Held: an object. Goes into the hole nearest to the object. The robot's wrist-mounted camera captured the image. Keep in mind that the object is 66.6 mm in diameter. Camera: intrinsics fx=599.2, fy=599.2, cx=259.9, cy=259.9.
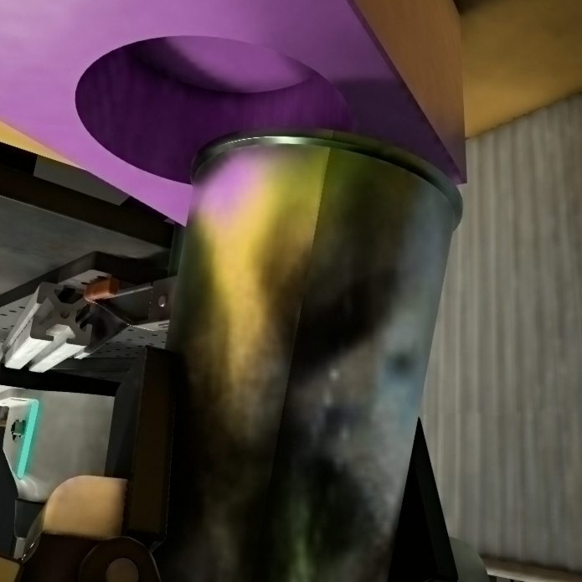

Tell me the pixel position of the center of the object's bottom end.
(322, 198)
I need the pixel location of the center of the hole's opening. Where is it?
(215, 128)
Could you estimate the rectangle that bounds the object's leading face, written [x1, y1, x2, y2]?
[191, 127, 462, 247]
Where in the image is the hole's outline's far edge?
(221, 188)
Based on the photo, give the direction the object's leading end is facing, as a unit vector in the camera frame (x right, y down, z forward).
[0.19, -0.94, 0.29]
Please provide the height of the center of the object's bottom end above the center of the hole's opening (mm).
14.0 mm
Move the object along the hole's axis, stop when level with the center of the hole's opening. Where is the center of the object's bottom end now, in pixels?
(324, 148)
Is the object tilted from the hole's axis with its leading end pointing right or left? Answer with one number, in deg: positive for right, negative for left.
+7
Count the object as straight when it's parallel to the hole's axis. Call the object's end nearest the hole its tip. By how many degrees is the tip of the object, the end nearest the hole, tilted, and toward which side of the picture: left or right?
7° to the right
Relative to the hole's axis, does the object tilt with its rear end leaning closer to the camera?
no
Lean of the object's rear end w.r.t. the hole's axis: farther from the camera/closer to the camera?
farther
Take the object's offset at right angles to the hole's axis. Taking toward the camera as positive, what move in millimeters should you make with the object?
5.6 mm
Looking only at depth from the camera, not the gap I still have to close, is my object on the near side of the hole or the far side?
It's on the far side.
